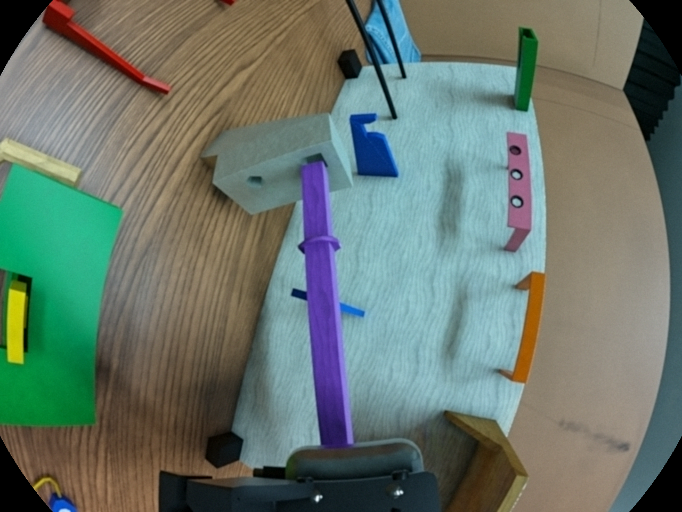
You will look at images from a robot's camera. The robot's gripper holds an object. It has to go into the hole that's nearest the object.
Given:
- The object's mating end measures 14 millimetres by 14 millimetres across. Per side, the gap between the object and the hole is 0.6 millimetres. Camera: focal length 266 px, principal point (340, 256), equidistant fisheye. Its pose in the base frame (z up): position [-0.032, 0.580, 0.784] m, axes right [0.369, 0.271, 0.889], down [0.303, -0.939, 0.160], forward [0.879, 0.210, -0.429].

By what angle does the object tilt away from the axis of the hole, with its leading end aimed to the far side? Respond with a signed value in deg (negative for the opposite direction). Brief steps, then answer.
Leading end at (314, 169)
50 mm back along its center line: (319, 238)
If it were straight, that would be at (319, 237)
The difference has a component of 0.9 px to the far side
At about 0.76 px/mm, that's 0.9 / 0.76 = 1.2 mm
Its tail end leans asin(1.2 / 50) = 1° that way, so its leading end points to the near side
Final answer: -1
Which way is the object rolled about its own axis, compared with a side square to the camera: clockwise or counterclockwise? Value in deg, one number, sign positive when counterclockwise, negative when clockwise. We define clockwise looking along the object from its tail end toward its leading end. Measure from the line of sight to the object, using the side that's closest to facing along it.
+13
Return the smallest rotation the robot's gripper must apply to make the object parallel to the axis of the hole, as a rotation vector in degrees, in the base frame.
[-1, 0, -1]
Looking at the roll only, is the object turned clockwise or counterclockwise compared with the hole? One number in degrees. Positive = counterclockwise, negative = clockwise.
-6
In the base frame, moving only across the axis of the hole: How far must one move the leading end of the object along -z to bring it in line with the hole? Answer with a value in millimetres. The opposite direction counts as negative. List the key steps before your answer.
Move right ≈ -0.4 mm, along [0.41, 0.36, 0.84]
Move to the far side ≈ -3.6 mm, along [0.91, -0.16, -0.38]
z: -0.4 × 0.84 + -3.6 × -0.38 = 1.0 mm
Final answer: -1.0
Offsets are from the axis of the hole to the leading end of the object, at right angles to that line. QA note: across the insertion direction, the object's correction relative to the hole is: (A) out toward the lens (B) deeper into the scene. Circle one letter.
A
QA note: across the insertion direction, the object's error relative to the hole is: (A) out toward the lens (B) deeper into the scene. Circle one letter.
B
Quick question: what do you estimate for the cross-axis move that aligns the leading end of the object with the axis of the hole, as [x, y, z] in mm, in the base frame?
[-3.4, 0.4, 1.1]
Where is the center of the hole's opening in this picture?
(313, 162)
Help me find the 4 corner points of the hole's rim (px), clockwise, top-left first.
(298, 159), (320, 152), (328, 166), (307, 172)
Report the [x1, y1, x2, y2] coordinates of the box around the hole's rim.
[298, 152, 328, 172]
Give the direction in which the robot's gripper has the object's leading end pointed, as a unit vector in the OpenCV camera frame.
[-0.09, -0.94, 0.34]
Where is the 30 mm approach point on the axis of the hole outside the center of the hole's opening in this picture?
(316, 200)
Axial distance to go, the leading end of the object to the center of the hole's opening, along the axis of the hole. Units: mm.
2.6 mm
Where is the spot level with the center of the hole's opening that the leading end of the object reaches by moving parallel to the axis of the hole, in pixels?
(314, 166)
